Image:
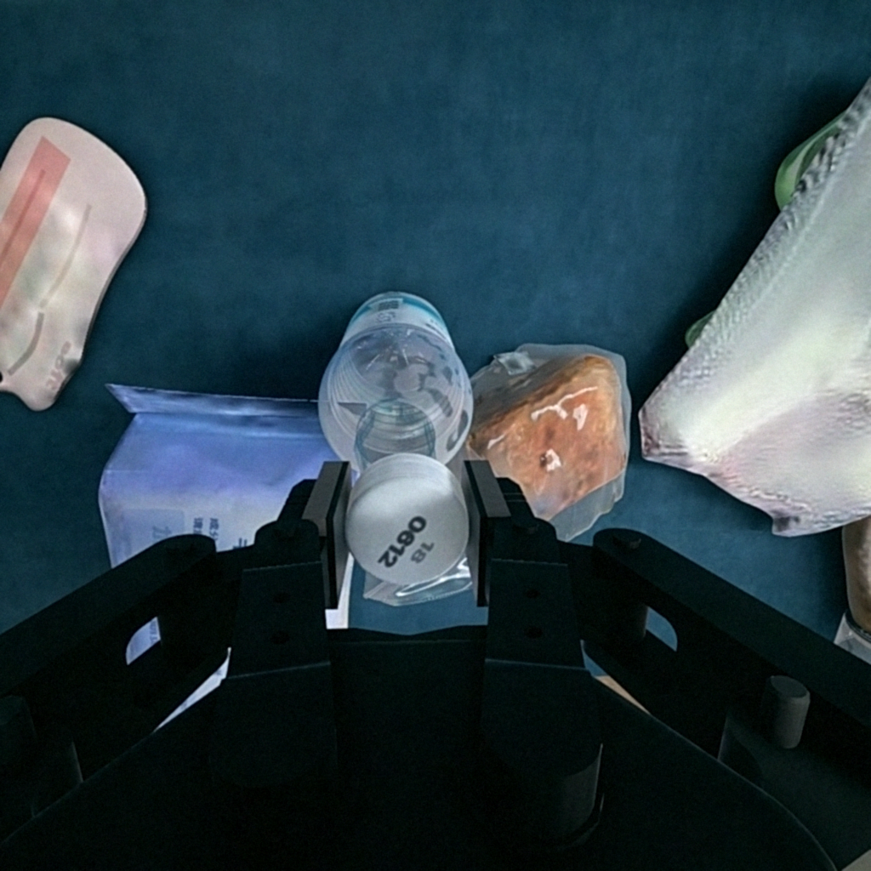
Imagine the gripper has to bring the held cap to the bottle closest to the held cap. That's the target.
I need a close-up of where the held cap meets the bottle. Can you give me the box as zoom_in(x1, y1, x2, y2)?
zoom_in(340, 380, 540, 580)
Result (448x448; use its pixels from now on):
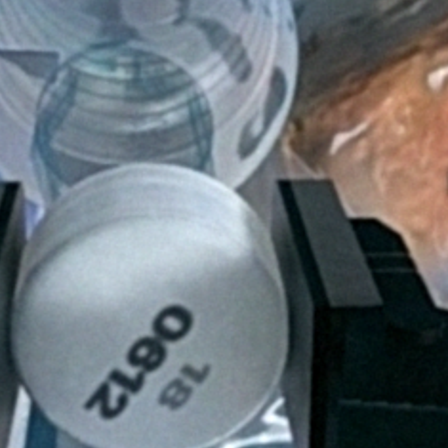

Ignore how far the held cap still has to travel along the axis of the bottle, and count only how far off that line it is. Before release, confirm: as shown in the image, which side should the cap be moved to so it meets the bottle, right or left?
Left

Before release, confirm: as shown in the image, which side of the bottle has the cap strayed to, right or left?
Right

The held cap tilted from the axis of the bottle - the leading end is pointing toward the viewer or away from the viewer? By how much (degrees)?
1° away

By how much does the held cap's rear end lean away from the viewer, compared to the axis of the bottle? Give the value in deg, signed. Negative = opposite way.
-1

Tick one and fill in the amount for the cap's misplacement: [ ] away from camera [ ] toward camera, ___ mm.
Away from camera, 4.0 mm

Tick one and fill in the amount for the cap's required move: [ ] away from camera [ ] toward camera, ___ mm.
Toward camera, 4.0 mm
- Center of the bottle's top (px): (123, 168)
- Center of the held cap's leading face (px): (149, 276)
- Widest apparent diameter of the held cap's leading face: 255 px
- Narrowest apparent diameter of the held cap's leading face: 225 px
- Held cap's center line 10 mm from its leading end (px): (149, 318)
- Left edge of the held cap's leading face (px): (21, 278)
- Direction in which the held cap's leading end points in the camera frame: [-0.05, -0.36, 0.93]
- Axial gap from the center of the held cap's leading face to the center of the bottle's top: 23.4 mm
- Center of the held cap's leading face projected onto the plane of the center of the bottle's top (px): (147, 194)
